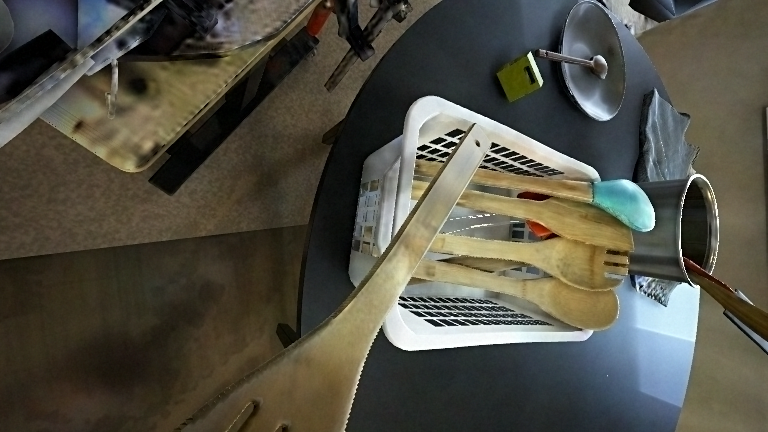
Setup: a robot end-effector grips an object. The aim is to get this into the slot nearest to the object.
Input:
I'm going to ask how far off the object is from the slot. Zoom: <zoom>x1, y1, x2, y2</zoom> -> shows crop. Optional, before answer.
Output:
<zoom>410, 50, 570, 210</zoom>
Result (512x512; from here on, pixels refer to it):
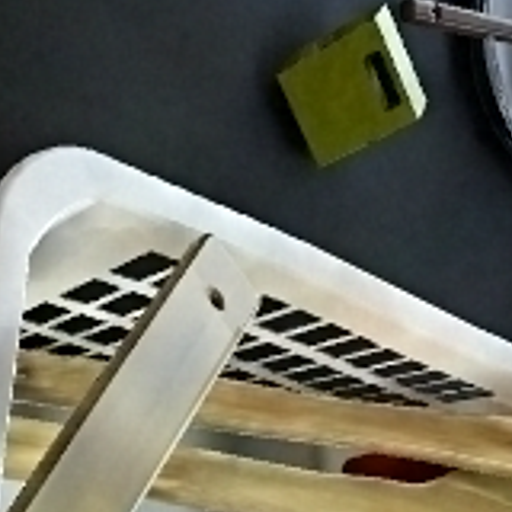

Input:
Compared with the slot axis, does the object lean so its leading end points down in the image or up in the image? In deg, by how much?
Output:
Up, 4 deg

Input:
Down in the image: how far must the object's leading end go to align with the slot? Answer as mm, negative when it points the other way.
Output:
2.2

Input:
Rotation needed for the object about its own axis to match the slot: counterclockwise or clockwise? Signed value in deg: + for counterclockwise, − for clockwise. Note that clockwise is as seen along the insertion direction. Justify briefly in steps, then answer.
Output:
Across its leading end, its midline runs from [203, 234] to [254, 306]
Matched to the slot, that would run from [208, 231] to [249, 309]
So it's rolled about 8° counterclockwise
Answer: -8

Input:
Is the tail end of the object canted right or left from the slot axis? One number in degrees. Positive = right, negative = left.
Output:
-3
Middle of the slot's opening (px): [382, 81]
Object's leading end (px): [229, 271]
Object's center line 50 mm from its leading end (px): [162, 365]
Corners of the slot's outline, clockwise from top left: [361, 58], [379, 48], [402, 104], [385, 113]
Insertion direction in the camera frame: [0.46, -0.55, 0.70]
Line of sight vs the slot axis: 13 deg
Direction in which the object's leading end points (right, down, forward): [0.50, -0.59, 0.63]
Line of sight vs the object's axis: 29 deg

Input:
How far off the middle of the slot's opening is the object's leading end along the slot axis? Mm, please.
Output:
Can't tell exactly from nearly end-on: probably 217 to 267 mm. A look from the side would settle it.
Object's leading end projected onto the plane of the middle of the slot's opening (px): [356, 72]
